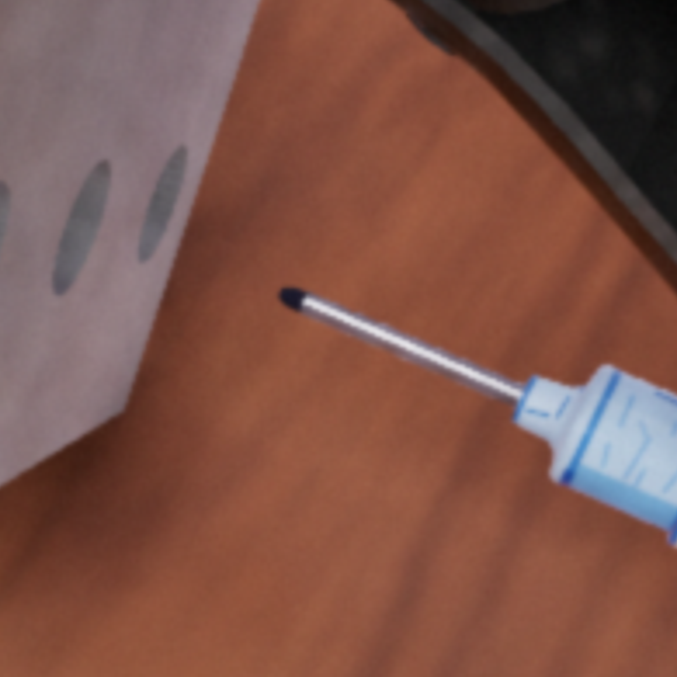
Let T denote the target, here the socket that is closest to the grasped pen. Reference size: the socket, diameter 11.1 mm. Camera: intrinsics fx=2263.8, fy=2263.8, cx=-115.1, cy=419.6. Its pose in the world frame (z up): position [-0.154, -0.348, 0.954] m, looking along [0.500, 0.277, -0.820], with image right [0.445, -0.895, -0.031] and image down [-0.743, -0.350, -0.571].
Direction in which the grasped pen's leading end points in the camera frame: [-0.87, -0.42, 0.28]
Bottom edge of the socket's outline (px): (57, 296)
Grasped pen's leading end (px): (280, 292)
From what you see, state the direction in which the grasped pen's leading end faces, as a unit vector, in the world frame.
[0.06, 1.00, 0.04]
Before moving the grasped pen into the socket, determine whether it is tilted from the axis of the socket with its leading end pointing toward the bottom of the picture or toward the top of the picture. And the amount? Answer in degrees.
Up, 4°
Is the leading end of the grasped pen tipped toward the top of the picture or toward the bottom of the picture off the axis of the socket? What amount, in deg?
Up, 4°
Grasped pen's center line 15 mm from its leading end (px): (466, 373)
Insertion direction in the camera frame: [-0.89, -0.35, 0.28]
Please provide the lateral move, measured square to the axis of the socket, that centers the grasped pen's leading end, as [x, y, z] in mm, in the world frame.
[-0.6, 0.0, 0.0]
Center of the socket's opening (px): (82, 228)
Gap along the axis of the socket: 16.0 mm
